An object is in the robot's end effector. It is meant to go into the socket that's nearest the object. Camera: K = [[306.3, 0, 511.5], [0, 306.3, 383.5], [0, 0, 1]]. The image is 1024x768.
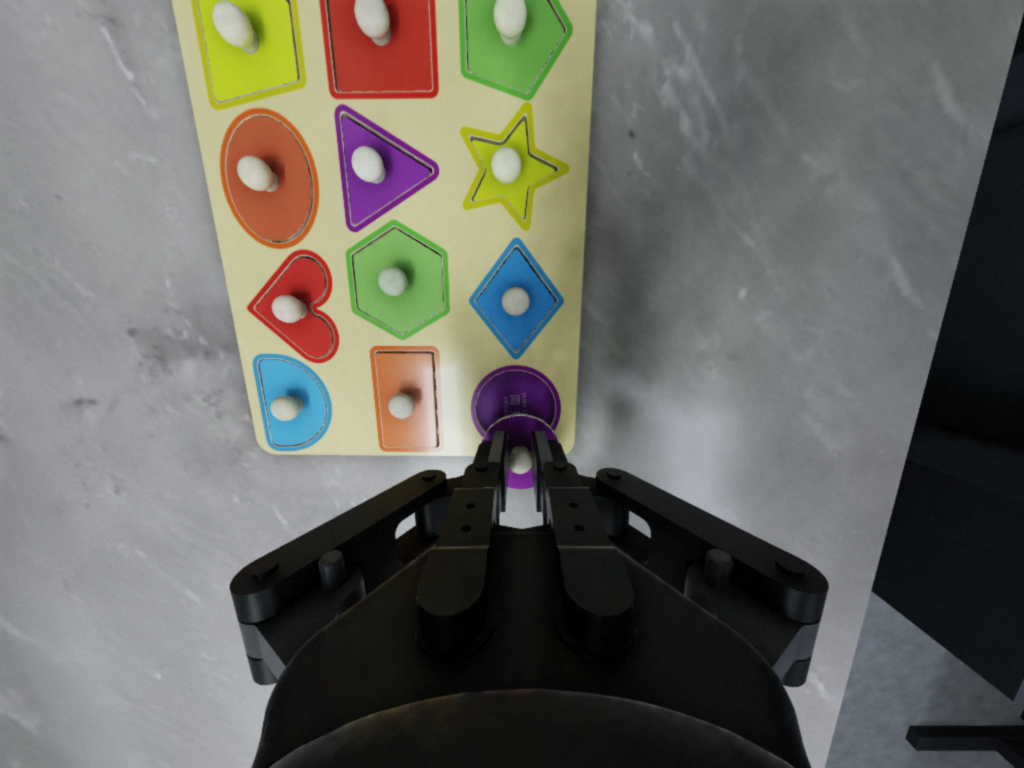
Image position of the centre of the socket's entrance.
(515, 409)
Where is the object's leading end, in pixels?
(520, 450)
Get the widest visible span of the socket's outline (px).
79 px
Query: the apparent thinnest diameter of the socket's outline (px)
75 px
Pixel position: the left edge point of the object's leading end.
(480, 450)
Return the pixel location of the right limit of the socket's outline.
(555, 409)
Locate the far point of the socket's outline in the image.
(515, 446)
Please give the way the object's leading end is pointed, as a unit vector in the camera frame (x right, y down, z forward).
[0.03, -0.24, 0.97]
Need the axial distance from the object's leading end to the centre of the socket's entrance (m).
0.007 m
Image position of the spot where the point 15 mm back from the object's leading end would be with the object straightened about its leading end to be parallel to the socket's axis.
(520, 464)
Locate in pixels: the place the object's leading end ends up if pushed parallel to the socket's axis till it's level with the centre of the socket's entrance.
(520, 445)
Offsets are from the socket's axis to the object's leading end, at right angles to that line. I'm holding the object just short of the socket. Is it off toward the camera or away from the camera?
It's off away from the camera.
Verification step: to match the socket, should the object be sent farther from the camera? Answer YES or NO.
NO
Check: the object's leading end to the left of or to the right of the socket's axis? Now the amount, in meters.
Right, 0.002 m
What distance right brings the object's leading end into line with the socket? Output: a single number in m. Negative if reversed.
-0.002
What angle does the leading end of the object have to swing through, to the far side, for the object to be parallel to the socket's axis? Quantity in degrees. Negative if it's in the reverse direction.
1
